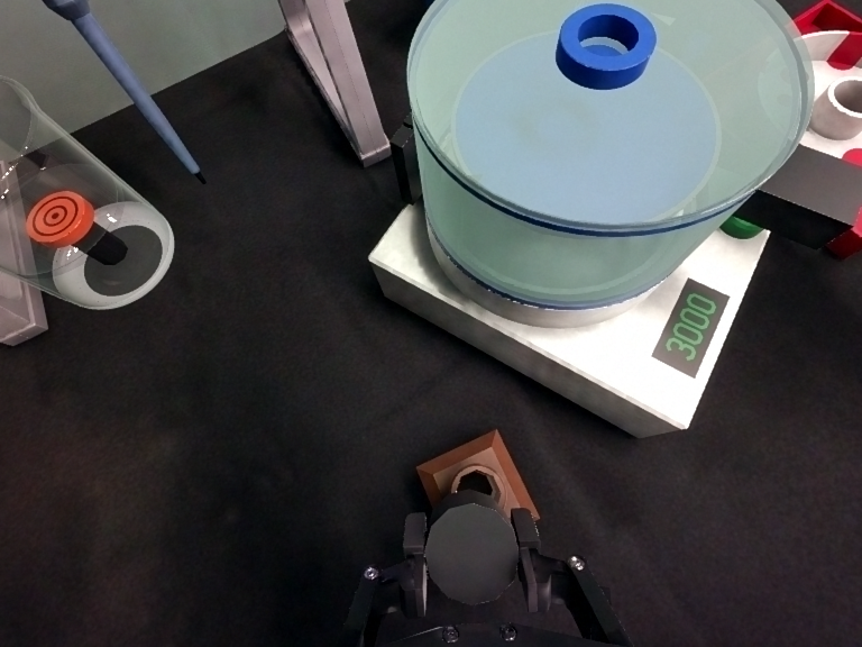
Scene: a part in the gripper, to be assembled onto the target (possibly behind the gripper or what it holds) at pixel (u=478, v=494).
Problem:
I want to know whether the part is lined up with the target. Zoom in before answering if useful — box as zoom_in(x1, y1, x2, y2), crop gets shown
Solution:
zoom_in(350, 407, 590, 647)
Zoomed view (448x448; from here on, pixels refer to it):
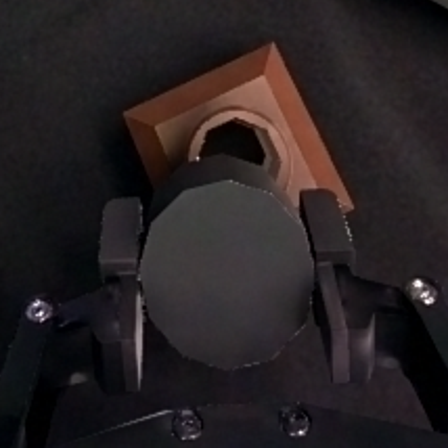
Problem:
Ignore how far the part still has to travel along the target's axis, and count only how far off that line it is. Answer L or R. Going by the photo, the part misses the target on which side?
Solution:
L
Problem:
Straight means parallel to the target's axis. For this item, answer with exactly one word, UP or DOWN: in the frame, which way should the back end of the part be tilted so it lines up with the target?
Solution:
UP
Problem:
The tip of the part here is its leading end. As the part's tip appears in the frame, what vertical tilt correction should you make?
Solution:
Tip tilted down
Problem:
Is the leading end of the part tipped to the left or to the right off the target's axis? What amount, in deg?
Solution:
left, 2 deg
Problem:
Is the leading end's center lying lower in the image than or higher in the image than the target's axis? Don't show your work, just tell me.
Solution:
lower
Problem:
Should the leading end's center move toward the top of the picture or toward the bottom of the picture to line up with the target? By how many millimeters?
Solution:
up, 14.9 mm
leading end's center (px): (221, 235)
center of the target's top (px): (238, 162)
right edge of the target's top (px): (291, 163)
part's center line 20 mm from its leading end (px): (226, 269)
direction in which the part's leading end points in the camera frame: [0.04, 0.16, 0.99]
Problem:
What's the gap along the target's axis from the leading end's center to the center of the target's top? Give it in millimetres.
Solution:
Can't tell exactly from nearly end-on: roughly 0 to 15 mm. A side view would settle it.
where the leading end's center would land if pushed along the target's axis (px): (220, 232)
